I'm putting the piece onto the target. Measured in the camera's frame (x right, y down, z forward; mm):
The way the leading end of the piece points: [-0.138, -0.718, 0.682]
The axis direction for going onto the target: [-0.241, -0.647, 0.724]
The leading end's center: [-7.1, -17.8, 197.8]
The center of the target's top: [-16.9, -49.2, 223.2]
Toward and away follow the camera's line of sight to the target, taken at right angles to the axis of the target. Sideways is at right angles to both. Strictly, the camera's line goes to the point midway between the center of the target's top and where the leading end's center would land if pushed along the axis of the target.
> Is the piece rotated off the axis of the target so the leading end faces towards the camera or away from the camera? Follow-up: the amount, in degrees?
towards, 3°
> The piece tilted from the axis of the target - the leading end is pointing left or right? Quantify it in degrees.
right, 7°
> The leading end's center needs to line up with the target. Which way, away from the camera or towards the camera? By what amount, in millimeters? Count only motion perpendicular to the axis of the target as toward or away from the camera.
towards, 6 mm
